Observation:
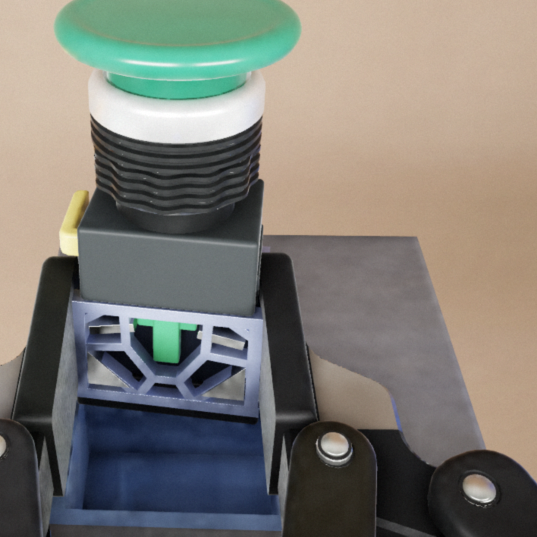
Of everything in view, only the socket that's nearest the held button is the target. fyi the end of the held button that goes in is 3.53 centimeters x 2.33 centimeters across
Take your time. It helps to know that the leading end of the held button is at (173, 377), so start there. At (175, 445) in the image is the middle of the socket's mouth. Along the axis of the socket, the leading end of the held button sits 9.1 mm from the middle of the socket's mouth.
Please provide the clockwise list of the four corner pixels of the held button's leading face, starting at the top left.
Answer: (100, 333), (262, 350), (257, 427), (76, 405)

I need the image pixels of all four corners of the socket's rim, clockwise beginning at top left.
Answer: (82, 385), (272, 389), (283, 515), (63, 508)

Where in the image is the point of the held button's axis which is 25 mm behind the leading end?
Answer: (174, 275)

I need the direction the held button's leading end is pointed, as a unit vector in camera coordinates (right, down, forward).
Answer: [0.00, 0.89, 0.45]

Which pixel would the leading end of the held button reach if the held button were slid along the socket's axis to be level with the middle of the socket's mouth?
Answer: (174, 406)

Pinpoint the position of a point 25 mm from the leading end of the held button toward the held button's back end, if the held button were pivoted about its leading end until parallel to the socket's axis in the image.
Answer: (171, 286)

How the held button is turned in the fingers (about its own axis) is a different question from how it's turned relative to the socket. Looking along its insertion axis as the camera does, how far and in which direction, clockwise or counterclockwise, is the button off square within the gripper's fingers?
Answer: It's 8° clockwise off square in the fingers.

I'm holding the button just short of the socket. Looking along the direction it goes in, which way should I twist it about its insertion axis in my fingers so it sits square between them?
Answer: Counterclockwise

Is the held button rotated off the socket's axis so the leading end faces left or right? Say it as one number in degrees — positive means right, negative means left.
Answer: -1

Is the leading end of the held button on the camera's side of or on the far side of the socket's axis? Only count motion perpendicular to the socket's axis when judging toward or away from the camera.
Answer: Far side

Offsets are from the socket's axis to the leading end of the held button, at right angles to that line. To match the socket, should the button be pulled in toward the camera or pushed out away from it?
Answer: Pulled in

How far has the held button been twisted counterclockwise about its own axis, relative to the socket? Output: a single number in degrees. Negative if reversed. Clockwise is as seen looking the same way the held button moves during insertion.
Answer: -6

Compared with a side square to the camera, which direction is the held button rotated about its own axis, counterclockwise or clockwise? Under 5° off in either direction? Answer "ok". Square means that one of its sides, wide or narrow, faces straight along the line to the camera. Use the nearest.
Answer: Clockwise

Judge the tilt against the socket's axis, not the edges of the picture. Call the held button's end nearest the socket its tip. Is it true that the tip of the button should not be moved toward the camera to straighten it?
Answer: Yes

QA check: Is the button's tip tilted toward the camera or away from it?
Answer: The tip is tilted 8° toward the camera.
